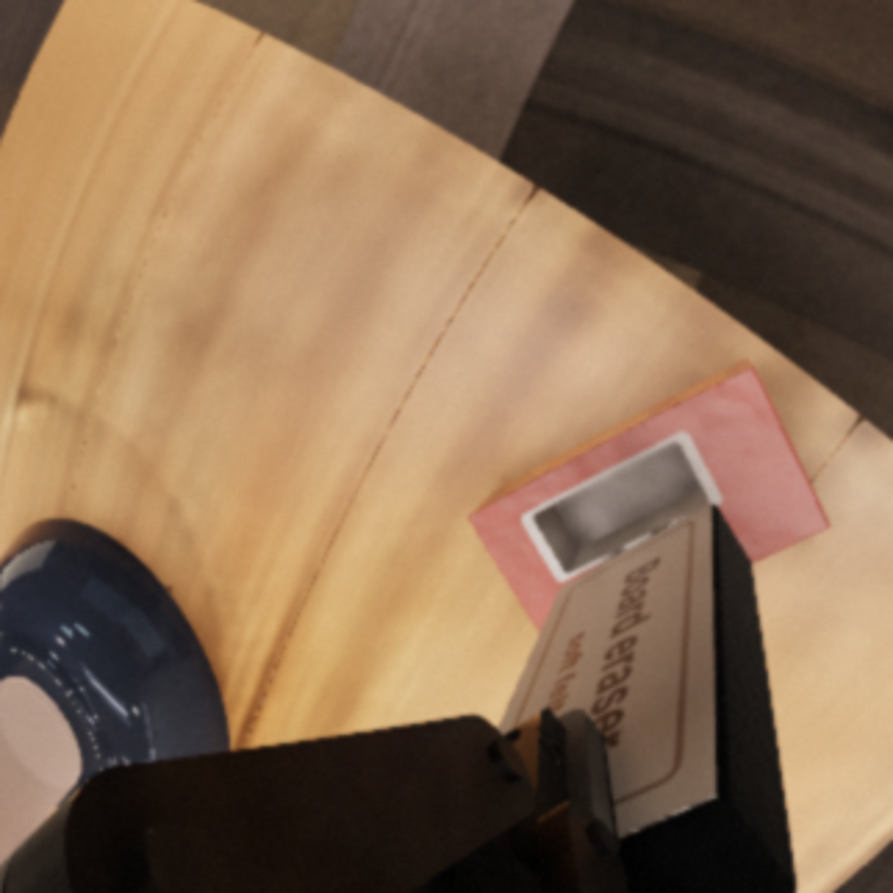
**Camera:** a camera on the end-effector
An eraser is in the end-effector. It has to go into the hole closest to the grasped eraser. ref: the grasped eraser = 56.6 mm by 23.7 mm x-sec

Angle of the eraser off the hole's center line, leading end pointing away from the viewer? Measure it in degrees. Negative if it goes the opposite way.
-1

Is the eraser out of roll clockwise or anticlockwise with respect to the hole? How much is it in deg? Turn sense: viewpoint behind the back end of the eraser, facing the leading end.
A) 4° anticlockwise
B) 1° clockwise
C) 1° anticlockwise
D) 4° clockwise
A

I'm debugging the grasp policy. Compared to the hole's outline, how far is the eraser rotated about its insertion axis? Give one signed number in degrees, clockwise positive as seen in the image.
-4°

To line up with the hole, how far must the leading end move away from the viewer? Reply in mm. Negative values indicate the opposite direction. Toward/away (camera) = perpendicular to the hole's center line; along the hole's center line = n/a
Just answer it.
-8
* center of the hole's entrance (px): [619, 509]
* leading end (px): [653, 575]
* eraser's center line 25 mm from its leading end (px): [647, 610]
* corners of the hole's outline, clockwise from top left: [530, 515], [677, 439], [711, 503], [566, 574]
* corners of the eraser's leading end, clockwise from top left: [558, 588], [713, 499], [752, 563], [599, 645]
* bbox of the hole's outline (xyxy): [530, 439, 711, 574]
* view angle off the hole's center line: 17°

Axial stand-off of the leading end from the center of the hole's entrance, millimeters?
Hard to tell from this far: about 9 to 36 mm. A closer look would settle it.
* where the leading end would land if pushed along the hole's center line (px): [659, 543]
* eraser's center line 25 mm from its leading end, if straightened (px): [647, 608]
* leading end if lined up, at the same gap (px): [608, 537]
